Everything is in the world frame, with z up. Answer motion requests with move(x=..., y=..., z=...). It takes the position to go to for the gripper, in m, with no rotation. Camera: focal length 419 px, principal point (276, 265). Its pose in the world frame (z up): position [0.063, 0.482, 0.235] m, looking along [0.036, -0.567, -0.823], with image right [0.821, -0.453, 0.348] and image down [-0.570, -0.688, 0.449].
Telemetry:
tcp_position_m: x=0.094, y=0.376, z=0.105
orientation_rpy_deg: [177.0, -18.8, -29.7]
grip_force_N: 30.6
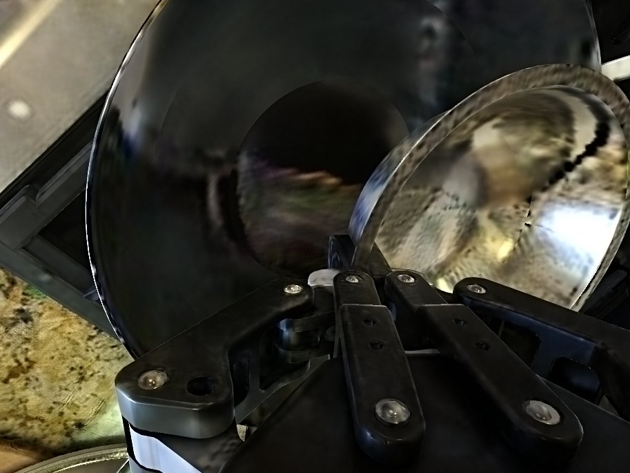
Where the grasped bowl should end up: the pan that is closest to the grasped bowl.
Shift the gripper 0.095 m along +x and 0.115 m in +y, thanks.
move(x=0.189, y=0.491, z=0.105)

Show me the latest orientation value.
[177.0, -18.8, -29.7]
